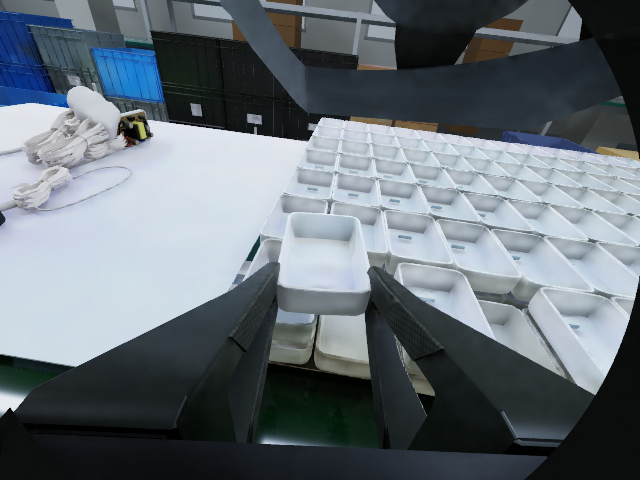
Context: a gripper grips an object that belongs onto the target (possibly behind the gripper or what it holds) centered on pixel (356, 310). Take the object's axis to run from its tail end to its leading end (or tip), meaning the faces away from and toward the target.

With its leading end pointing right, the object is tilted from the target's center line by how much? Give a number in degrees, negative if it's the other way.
1.3

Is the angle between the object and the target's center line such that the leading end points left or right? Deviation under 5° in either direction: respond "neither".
neither

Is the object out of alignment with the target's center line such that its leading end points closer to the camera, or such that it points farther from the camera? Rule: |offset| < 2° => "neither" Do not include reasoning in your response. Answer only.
neither

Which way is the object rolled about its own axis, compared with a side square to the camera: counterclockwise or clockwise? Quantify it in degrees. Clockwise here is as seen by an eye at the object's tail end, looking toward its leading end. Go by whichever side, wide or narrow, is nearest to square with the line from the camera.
Counterclockwise, 3.9°

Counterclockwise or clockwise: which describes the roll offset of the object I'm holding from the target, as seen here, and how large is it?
Counterclockwise, 6.0°.

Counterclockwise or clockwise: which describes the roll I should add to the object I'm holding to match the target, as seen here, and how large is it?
Clockwise, 6.0°.

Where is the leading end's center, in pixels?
(321, 273)

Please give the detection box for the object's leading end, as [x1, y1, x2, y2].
[279, 239, 361, 319]

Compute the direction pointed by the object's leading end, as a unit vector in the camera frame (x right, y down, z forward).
[-0.08, 0.82, 0.57]

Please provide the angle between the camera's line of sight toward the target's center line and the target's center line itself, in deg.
41.7°

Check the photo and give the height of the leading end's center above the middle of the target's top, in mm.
22.5 mm

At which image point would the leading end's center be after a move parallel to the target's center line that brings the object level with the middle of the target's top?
(317, 303)

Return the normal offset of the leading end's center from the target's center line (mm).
21.8 mm
